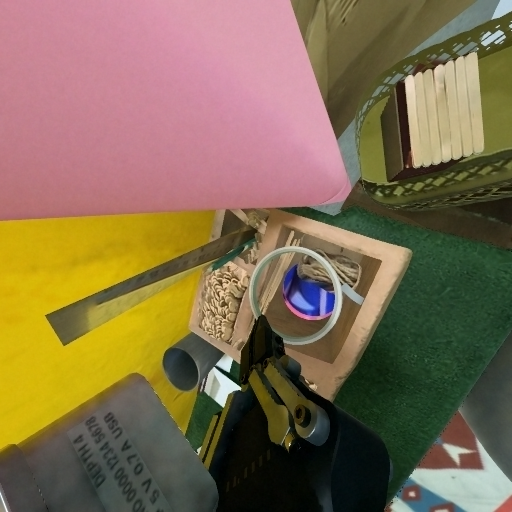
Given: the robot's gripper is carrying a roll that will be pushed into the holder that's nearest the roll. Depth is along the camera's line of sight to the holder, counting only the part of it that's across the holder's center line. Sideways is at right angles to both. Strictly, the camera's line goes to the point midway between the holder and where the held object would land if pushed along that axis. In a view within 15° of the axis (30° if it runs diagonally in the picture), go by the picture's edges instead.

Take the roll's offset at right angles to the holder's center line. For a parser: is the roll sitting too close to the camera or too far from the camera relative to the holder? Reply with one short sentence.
It is too close to the camera.
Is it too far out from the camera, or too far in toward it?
Too far in toward the camera, 9.2 mm.
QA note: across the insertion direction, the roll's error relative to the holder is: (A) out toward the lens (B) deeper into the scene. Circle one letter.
A
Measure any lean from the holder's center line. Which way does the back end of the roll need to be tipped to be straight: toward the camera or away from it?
The back end needs to be tipped away from the camera.
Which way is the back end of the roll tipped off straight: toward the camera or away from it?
The back end is tipped toward the camera.
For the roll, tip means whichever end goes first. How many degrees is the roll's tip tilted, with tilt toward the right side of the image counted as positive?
15.5°
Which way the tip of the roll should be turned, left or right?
It should be turned to the left.
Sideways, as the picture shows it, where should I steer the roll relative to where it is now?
Further right
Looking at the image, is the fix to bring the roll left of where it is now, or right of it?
The fix is to bring it right.
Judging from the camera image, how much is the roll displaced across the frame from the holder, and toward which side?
13.0 mm toward the left
